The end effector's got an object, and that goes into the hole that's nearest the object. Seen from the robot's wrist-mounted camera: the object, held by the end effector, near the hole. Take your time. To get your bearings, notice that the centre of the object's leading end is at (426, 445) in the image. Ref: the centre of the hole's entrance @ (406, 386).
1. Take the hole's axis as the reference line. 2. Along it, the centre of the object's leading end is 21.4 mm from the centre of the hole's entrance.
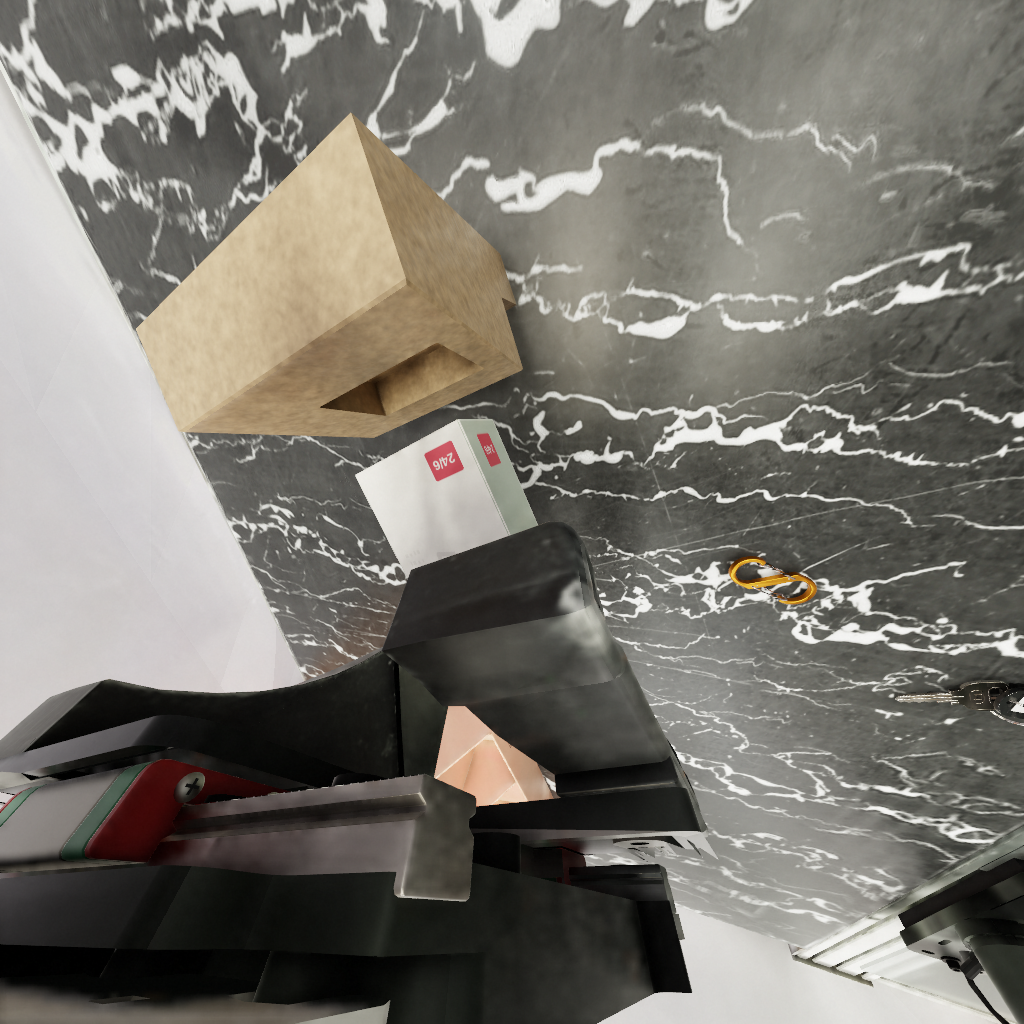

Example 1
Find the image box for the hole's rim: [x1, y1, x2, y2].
[318, 342, 484, 415]
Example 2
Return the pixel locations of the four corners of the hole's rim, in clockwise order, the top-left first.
(318, 407), (437, 342), (484, 368), (386, 415)
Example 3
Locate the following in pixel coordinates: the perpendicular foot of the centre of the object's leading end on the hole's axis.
(424, 440)
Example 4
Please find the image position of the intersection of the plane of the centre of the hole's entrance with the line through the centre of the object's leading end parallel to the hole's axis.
(409, 396)
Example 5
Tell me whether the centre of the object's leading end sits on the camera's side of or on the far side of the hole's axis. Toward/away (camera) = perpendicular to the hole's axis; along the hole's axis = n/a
Far side
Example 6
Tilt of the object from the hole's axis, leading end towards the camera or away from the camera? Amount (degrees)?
1 degree towards
